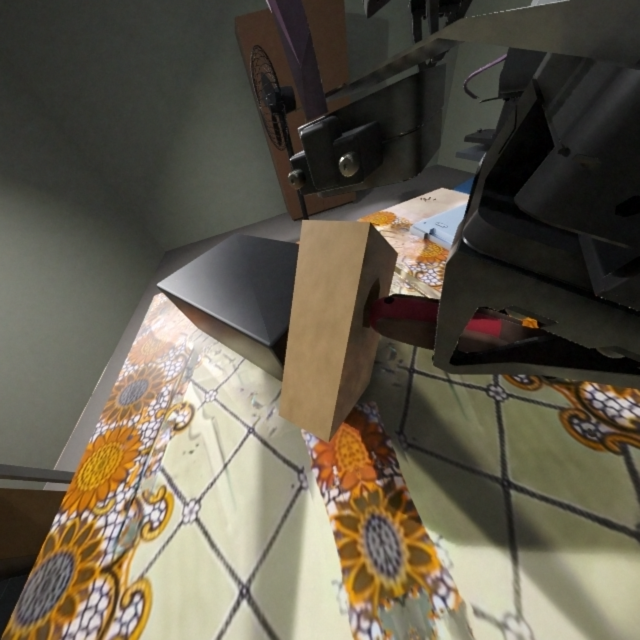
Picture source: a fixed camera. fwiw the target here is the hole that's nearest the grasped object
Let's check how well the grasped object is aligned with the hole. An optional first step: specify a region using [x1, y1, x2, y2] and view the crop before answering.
[290, 180, 530, 420]
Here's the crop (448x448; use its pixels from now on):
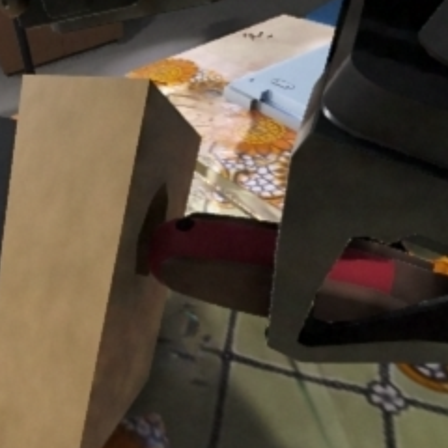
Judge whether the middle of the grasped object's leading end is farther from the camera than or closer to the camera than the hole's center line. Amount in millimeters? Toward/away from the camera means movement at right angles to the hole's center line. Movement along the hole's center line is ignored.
Hard to tell from this view: probably between 3 mm closer and 10 mm farther. A closer look or another angle would help.
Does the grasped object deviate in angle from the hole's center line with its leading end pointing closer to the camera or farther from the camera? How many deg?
6° farther
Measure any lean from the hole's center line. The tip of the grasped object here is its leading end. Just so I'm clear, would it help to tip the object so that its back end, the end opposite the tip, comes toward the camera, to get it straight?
No
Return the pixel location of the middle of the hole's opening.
(152, 233)
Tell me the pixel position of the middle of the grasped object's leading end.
(154, 248)
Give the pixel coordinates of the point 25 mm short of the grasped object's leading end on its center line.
(230, 263)
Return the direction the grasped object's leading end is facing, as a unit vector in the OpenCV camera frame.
[-0.82, -0.21, 0.53]
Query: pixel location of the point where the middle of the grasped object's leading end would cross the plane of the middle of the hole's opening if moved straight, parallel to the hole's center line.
(149, 247)
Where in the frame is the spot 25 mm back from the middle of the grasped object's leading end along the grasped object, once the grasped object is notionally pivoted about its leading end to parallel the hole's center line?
(230, 265)
